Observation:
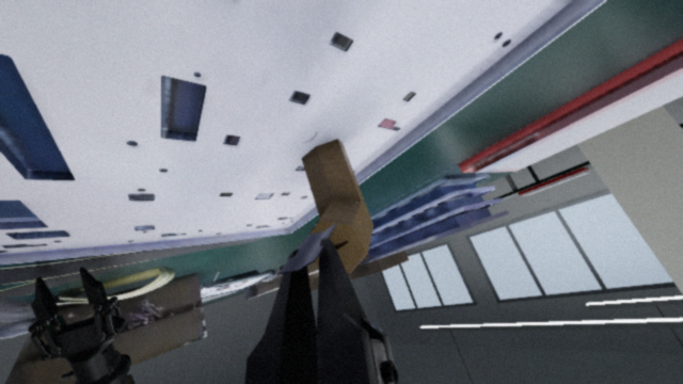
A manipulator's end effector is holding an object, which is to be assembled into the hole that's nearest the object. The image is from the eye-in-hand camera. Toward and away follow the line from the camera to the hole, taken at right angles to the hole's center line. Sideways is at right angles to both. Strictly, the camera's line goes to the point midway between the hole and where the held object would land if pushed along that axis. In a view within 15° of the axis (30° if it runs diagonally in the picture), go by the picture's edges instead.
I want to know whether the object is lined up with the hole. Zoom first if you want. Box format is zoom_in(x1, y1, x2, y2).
zoom_in(270, 160, 400, 290)
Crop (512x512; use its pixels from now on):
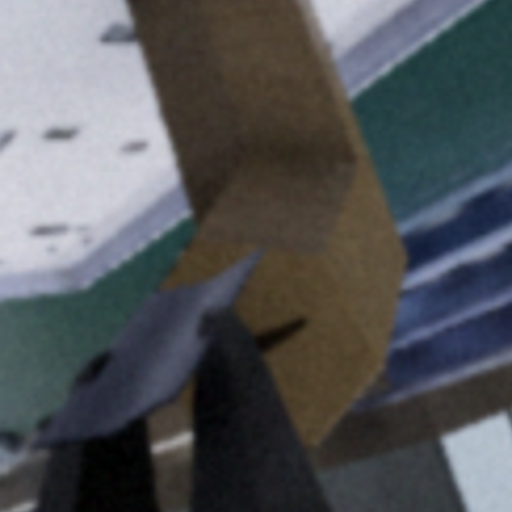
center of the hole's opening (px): x=254, y=346
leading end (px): x=208, y=277
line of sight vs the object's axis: 28.8°
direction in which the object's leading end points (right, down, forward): [0.20, -0.26, 0.95]
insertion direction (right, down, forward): [0.22, -0.35, 0.91]
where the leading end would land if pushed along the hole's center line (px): x=228, y=242
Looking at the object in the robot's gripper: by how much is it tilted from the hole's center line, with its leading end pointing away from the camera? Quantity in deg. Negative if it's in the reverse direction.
5.9
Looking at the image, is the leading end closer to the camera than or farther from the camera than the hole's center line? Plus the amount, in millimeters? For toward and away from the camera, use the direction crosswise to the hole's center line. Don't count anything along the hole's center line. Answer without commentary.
12.0 mm closer
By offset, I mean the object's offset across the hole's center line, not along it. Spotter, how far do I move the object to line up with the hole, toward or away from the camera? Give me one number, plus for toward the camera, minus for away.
-12.0 mm
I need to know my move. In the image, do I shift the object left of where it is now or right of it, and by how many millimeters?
Right of it, 8.8 mm
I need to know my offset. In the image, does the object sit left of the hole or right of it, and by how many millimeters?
Left of it, 8.8 mm
